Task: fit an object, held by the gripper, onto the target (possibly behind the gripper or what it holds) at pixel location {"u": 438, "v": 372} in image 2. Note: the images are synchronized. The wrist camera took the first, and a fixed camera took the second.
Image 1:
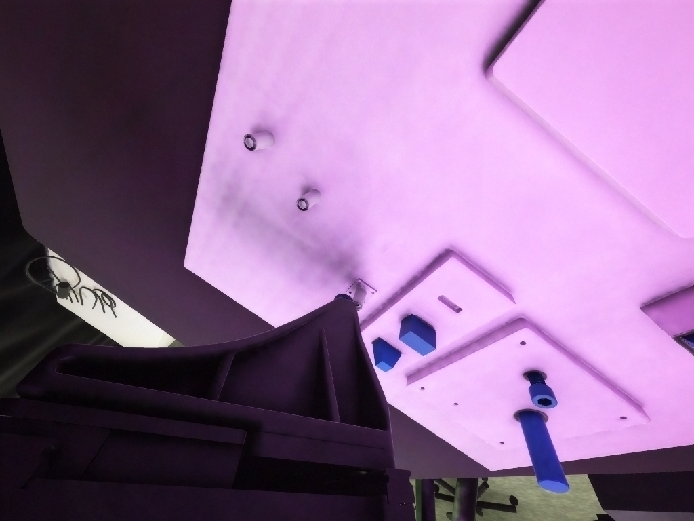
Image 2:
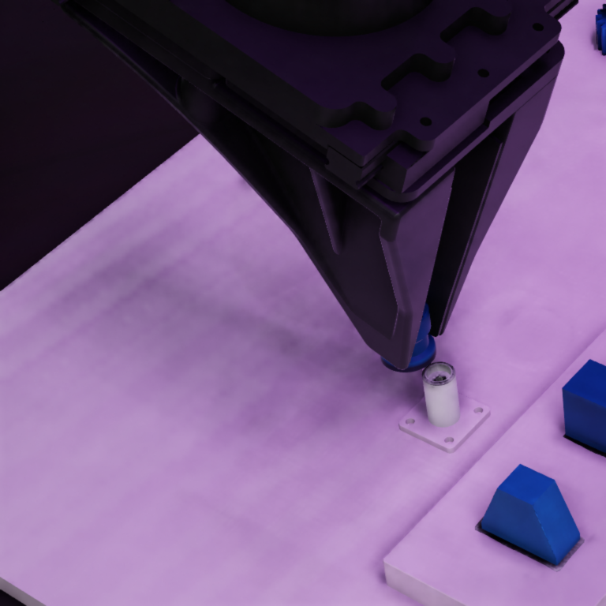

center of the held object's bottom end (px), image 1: [344, 301]
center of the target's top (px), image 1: [356, 306]
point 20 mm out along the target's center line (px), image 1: [348, 328]
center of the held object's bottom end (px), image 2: [408, 354]
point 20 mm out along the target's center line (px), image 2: [430, 312]
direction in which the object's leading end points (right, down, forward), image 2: [0.14, 0.76, 0.63]
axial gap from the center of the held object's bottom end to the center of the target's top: 2.2 mm
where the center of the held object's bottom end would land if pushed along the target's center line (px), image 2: [409, 361]
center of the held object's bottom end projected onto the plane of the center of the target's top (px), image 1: [345, 299]
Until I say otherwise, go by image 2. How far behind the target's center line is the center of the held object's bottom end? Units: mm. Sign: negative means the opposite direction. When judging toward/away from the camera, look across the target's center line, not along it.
5.5
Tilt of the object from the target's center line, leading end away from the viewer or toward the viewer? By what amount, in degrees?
1.4° toward
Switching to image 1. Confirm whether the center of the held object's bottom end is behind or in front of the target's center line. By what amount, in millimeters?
1.9 mm in front
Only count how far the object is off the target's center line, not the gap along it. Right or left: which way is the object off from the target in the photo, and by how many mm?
Left, 8.5 mm
